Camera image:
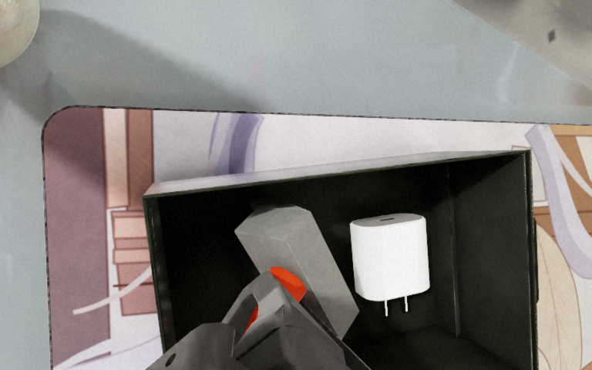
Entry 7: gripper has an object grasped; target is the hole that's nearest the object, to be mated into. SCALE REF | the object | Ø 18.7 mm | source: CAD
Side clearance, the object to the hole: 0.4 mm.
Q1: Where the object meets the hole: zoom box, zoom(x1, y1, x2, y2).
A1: zoom(230, 230, 330, 330)
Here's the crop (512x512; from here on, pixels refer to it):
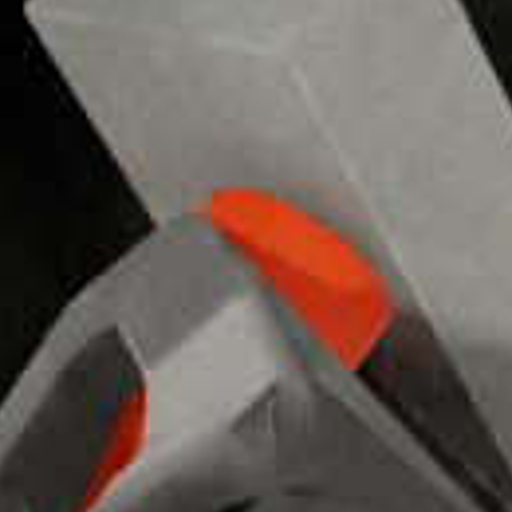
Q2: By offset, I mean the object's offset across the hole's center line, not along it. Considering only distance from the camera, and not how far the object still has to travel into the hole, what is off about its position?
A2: It is too close to the camera
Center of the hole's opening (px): (295, 267)
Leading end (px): (297, 263)
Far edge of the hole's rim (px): (268, 301)
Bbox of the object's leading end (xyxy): [207, 189, 390, 334]
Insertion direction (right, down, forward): [0.57, -0.59, 0.57]
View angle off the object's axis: 67°
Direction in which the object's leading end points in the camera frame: [0.52, -0.64, 0.57]
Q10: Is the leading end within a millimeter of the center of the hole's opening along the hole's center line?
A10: Yes
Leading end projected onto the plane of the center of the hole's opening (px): (302, 257)
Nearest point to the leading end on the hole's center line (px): (290, 273)
